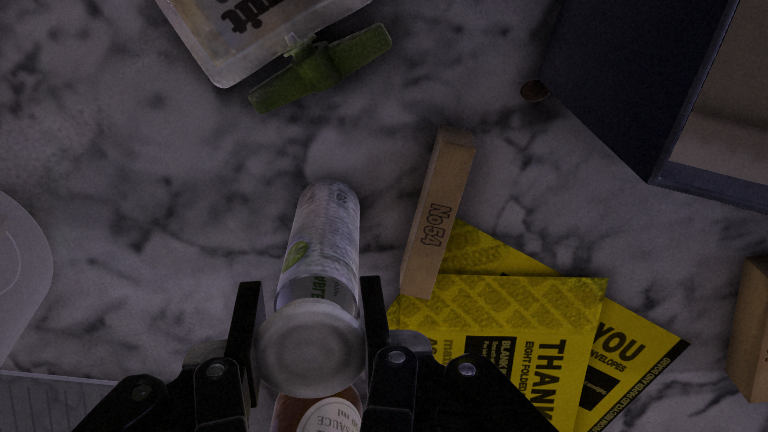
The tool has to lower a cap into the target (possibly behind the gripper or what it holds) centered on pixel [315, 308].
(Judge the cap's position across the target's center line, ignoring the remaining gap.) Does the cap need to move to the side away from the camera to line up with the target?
Yes

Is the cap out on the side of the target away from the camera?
No

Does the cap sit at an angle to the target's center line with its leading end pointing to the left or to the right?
left

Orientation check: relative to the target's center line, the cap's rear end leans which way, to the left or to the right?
right
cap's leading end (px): (311, 333)
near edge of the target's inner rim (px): (320, 275)
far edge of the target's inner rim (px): (311, 339)
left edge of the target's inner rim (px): (276, 303)
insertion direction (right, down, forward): [-0.02, -0.45, 0.89]
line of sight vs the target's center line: 36.0°
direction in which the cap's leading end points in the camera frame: [-0.09, -0.46, 0.88]
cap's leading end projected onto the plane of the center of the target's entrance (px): (316, 292)
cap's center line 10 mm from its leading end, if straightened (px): (308, 354)
